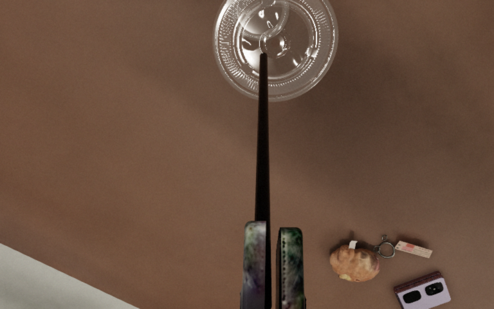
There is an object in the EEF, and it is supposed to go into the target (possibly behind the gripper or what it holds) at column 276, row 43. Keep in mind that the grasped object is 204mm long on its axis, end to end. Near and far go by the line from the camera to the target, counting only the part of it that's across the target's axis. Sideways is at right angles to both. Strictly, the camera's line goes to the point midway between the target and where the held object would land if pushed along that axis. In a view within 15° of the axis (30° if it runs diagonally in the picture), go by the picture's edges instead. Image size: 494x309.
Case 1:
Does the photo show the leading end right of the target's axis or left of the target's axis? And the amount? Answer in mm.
Left, 12.3 mm
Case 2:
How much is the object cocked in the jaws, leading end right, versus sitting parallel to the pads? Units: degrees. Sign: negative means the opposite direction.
-1
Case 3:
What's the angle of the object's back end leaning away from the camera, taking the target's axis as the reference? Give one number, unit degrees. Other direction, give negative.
1
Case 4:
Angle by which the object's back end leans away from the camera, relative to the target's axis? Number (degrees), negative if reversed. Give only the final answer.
1
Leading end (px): (263, 56)
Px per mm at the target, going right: 1.3
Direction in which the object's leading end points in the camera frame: [0.04, -0.57, 0.82]
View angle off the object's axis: 20°
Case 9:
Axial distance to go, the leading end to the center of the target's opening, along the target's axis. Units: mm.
Can't tell exactly at this size: roughly 8 to 40 mm. A closer look would help.
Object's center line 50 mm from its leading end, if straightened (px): (271, 79)
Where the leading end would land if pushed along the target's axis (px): (260, 46)
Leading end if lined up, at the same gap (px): (280, 53)
